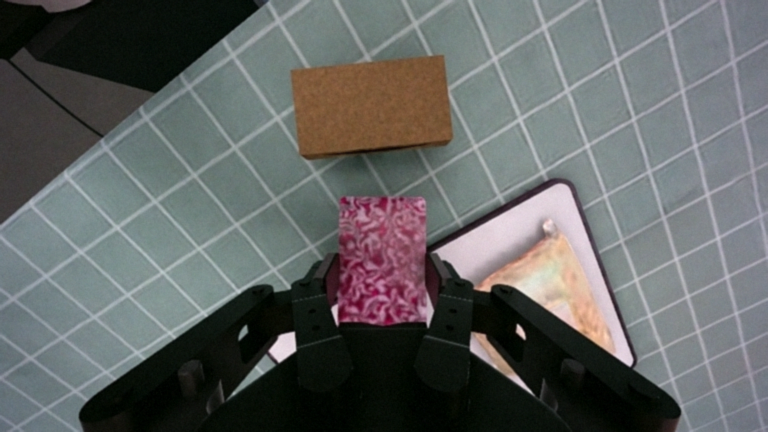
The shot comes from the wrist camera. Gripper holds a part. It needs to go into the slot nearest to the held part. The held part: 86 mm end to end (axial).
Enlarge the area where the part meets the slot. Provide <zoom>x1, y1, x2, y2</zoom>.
<zoom>240, 90, 490, 340</zoom>
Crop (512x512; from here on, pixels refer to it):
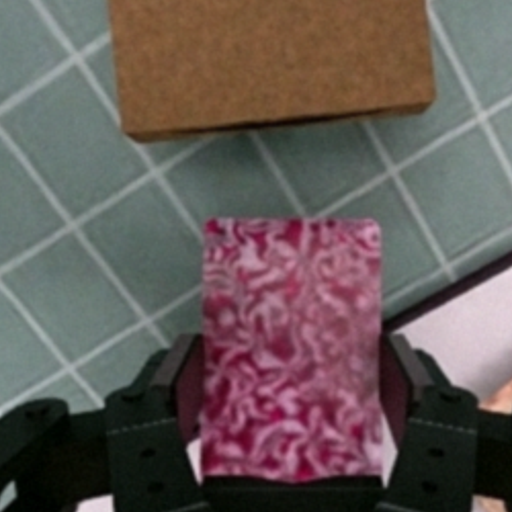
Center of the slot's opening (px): (281, 123)
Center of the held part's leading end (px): (292, 218)
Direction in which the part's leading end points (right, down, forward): [0.00, -1.00, 0.09]
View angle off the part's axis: 81 degrees
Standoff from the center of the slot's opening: 24.8 mm
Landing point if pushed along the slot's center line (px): (283, 142)
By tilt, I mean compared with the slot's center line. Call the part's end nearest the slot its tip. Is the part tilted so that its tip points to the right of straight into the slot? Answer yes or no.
yes
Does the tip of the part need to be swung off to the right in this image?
No.
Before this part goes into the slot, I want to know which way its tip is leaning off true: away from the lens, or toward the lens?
Away from the lens
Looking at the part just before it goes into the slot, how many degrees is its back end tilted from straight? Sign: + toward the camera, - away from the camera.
+4°
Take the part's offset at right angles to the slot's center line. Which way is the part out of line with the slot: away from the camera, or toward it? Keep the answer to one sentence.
It is out of line away from the camera.
